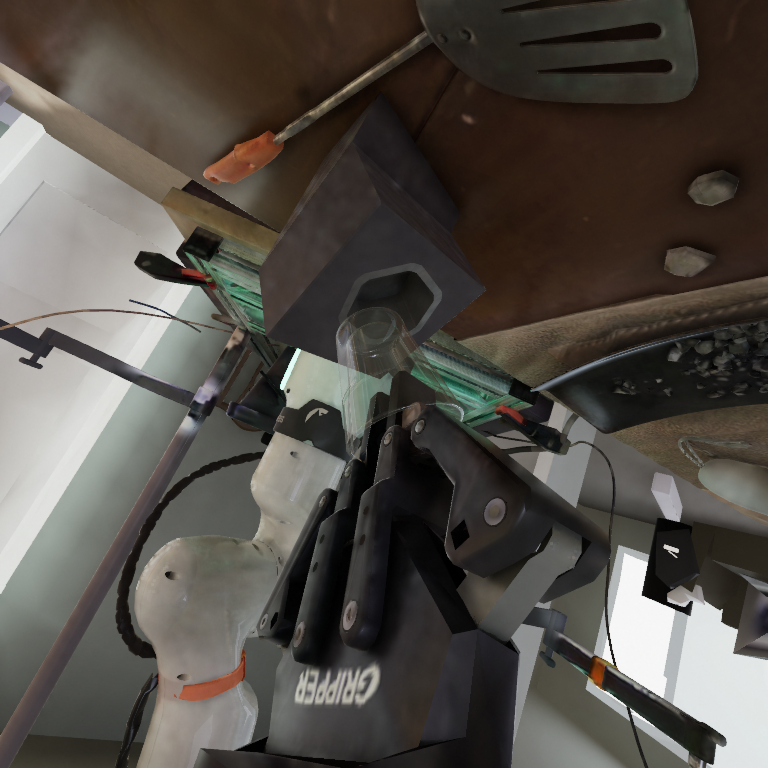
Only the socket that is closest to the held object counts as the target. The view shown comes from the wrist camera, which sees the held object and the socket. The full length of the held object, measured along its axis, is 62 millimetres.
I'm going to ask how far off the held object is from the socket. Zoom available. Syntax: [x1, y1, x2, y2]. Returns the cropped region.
[280, 250, 480, 450]
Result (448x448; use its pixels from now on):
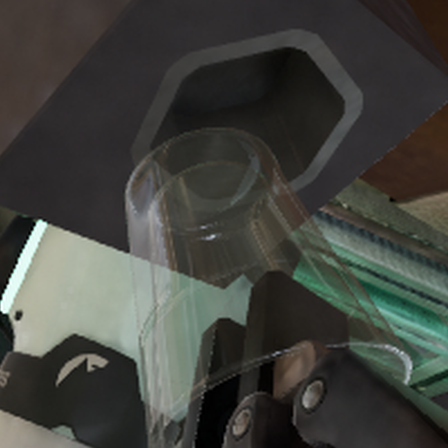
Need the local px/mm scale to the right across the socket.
4.4
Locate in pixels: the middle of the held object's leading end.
[198, 179]
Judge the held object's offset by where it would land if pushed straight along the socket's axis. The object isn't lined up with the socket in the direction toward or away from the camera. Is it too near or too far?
Too far
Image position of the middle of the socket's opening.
[248, 130]
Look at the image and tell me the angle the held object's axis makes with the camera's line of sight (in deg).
51.4
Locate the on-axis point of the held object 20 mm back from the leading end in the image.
[223, 246]
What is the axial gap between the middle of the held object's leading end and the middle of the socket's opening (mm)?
3.5
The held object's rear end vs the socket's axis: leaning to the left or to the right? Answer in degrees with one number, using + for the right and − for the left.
+1.2
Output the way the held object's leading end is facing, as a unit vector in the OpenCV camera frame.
[-0.29, -0.82, 0.50]
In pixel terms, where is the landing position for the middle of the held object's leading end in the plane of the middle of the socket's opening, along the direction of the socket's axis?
[195, 169]
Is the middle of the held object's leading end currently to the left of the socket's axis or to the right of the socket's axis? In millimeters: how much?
14.8 mm left
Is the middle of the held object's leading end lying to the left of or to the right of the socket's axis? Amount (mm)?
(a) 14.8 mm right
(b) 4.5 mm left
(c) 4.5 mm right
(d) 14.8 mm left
d
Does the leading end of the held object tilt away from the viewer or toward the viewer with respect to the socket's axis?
Toward
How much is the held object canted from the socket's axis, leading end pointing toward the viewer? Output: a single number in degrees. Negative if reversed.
+3.8
